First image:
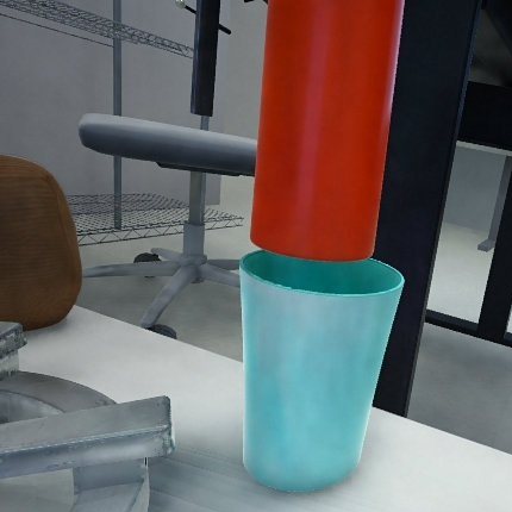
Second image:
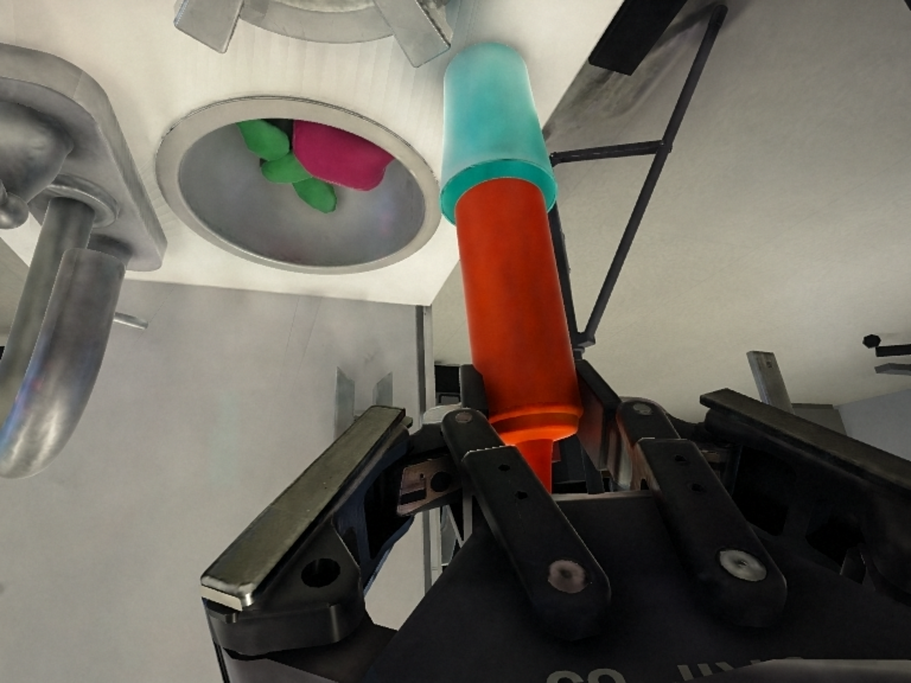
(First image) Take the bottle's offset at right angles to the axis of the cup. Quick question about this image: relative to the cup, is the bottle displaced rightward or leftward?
It's displaced leftward.
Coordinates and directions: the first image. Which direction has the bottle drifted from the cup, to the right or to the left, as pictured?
It has drifted to the left.
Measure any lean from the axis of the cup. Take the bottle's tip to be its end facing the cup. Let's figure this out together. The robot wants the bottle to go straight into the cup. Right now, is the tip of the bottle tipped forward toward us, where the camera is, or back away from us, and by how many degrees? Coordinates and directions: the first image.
Forward toward us, 1.9 degrees.
